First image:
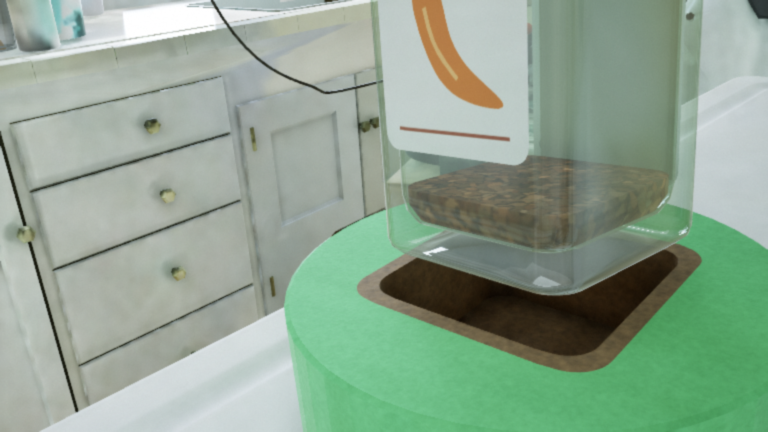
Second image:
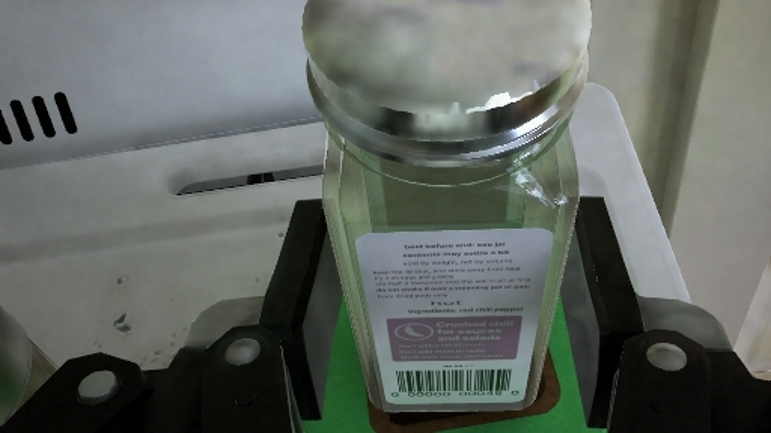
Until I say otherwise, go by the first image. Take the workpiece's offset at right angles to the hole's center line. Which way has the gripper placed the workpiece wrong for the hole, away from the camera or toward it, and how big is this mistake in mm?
Away from the camera, 1.5 mm.
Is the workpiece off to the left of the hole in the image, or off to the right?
It's off to the right.
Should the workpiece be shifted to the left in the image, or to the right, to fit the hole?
It should be shifted to the left.
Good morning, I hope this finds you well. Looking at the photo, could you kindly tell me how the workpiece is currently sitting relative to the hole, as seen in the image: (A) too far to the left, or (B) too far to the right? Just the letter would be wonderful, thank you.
B
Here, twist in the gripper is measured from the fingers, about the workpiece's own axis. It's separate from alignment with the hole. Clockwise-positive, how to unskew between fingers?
+2°
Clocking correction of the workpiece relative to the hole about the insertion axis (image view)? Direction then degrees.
CCW 8 deg
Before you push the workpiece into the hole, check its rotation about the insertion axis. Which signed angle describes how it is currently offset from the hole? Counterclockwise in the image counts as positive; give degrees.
-8°
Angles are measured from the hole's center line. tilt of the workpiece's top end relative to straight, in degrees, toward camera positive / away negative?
-7°
